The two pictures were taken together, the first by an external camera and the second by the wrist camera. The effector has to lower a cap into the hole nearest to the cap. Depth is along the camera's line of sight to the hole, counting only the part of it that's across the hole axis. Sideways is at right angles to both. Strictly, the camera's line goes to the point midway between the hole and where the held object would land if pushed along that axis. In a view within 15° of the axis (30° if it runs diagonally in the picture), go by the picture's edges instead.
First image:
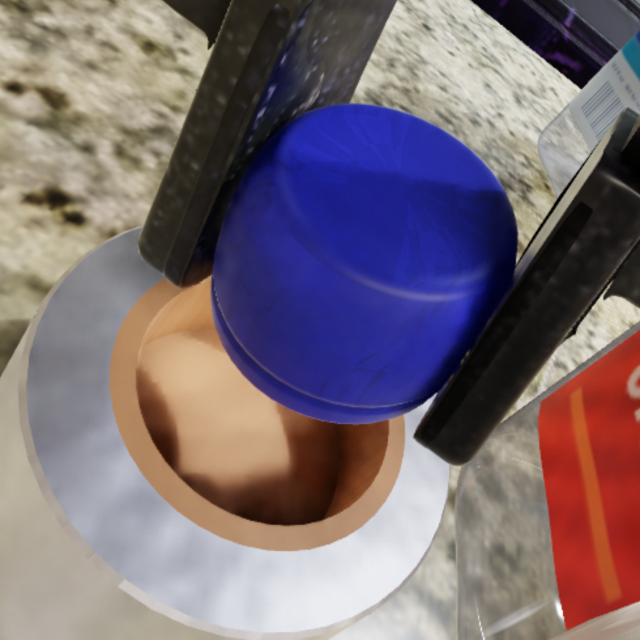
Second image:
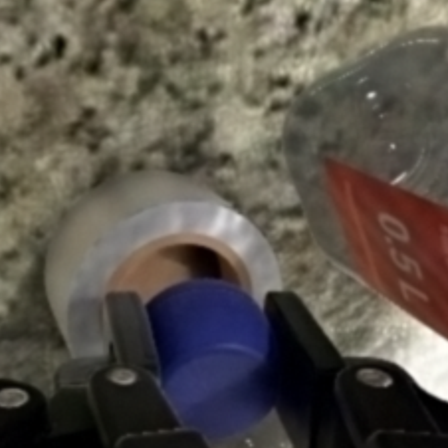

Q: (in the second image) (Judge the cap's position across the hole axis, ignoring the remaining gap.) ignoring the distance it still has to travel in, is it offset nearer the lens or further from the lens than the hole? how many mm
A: nearer the lens, 1.9 mm
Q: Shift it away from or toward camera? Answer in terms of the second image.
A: Away
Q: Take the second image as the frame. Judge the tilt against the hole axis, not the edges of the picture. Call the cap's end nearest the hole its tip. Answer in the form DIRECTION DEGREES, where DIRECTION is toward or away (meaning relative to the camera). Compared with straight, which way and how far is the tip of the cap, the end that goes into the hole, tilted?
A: toward 3
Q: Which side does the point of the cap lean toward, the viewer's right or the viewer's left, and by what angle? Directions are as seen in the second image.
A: The viewer's right, 15°
